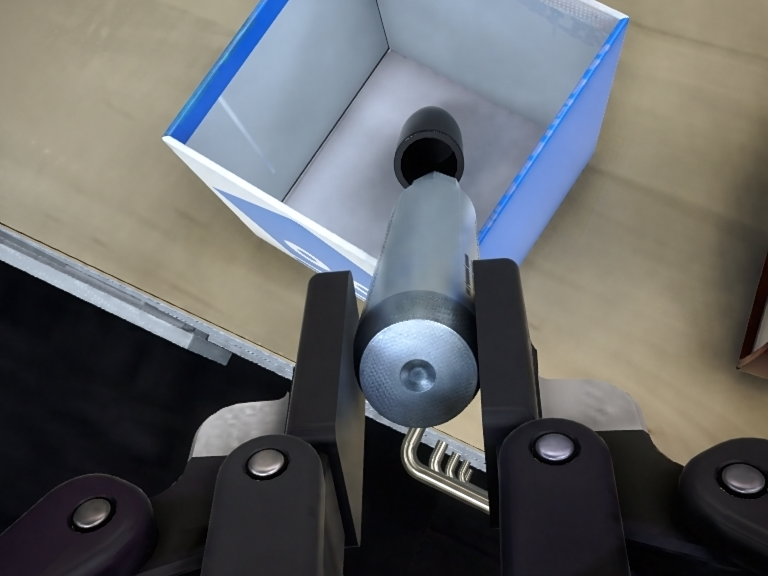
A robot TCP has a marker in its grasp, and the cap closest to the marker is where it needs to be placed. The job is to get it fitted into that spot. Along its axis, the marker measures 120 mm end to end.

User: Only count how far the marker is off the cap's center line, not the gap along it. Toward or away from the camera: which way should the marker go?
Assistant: Away from the camera

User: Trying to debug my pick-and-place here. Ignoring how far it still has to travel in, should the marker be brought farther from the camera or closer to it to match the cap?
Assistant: Farther

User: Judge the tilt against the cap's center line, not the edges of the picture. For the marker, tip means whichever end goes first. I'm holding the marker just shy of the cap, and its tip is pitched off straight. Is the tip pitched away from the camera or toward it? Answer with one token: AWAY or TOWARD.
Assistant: AWAY

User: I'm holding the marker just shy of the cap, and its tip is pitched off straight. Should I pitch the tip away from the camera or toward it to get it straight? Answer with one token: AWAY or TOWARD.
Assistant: TOWARD

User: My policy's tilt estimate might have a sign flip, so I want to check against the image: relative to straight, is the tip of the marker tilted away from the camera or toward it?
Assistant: The tip is tilted away from the camera.

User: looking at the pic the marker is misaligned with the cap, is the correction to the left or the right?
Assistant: to the left
